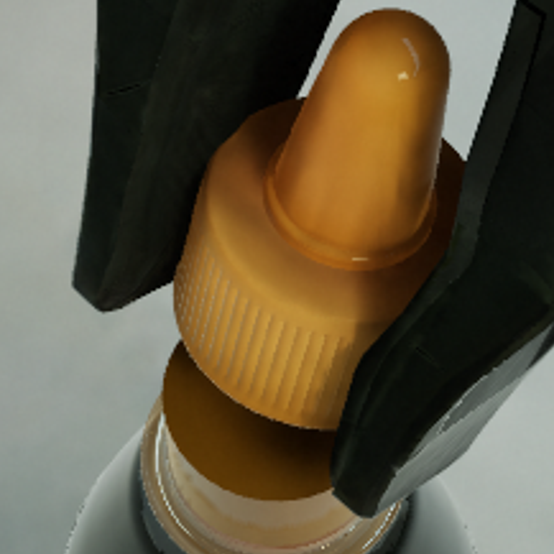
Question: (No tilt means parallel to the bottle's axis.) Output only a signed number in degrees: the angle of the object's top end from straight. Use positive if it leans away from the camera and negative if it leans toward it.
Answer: 11
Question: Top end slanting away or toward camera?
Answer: away
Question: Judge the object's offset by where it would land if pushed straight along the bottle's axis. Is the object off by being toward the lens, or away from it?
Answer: Away from the lens, 5.5 mm.
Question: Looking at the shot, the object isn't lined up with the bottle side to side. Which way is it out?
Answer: Right
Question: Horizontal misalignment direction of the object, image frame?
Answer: right
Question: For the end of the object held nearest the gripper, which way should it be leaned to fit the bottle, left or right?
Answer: left
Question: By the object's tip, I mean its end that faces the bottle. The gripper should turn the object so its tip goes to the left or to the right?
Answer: So the tip goes to the right.
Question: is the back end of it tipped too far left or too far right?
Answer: right
